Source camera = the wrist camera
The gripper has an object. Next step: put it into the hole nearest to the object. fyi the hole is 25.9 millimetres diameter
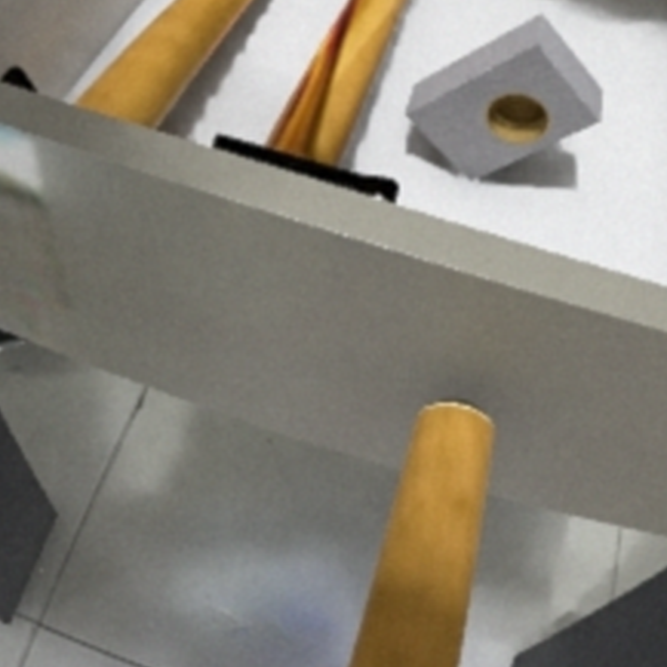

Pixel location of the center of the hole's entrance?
(517, 118)

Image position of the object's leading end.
(457, 410)

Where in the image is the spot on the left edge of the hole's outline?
(487, 113)

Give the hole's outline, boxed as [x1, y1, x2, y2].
[487, 94, 547, 141]

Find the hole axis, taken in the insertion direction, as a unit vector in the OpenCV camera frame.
[0.22, -0.70, 0.68]

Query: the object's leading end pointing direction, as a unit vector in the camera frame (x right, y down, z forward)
[0.19, -0.63, 0.75]

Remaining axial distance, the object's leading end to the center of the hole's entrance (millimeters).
148.7 mm

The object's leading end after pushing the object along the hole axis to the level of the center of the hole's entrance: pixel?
(519, 95)

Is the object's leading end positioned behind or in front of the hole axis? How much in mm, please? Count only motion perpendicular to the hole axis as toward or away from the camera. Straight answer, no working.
In front, 12.7 mm

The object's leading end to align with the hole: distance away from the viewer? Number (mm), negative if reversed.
12.7

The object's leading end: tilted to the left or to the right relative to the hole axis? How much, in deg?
Left, 1°

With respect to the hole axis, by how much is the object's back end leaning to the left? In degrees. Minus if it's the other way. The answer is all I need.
-1

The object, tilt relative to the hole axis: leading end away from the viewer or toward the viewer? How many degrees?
Away, 6°

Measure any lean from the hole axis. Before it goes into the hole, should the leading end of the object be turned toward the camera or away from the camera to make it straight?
toward
